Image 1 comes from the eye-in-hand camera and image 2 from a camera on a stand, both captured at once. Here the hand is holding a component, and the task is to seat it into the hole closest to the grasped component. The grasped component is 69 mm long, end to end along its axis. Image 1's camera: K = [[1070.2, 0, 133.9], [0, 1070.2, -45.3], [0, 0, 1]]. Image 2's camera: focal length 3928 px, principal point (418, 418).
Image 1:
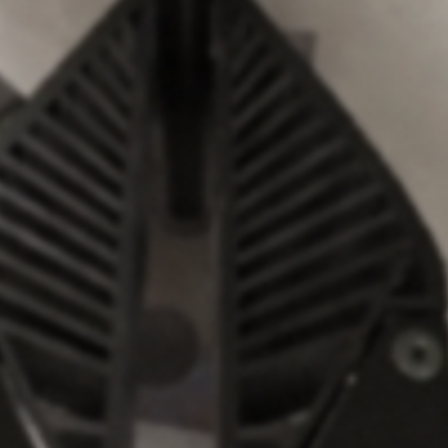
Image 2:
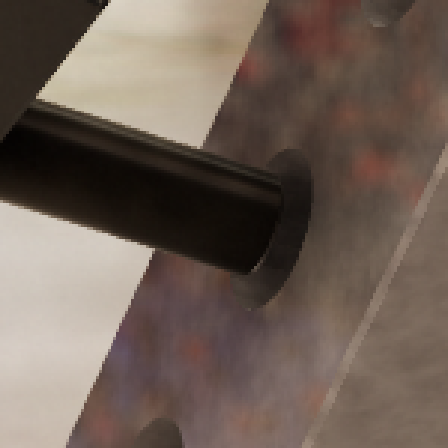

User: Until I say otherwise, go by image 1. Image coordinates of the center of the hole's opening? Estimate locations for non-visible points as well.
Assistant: (186, 201)

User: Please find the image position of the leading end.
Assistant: (186, 199)

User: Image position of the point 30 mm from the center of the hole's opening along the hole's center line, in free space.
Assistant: (170, 101)

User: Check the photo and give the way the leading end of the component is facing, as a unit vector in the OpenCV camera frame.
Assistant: [0.04, 0.67, 0.74]

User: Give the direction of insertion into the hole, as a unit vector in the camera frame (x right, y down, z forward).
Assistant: [0.12, 0.66, 0.74]

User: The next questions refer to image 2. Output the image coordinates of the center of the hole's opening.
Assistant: (270, 228)

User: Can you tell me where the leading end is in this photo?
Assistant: (262, 225)

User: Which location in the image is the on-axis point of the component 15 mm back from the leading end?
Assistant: (88, 171)

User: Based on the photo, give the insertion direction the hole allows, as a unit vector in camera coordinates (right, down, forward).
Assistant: [0.85, 0.24, 0.47]

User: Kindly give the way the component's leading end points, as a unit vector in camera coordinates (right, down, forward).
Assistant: [0.88, 0.26, 0.41]

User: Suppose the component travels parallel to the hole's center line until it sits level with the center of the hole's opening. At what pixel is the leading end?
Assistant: (270, 228)

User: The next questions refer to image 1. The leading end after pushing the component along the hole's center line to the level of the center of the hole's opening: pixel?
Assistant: (187, 201)

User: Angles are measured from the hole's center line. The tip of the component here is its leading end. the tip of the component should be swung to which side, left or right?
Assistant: right

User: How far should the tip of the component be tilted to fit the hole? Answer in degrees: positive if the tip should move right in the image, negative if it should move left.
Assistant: +4°
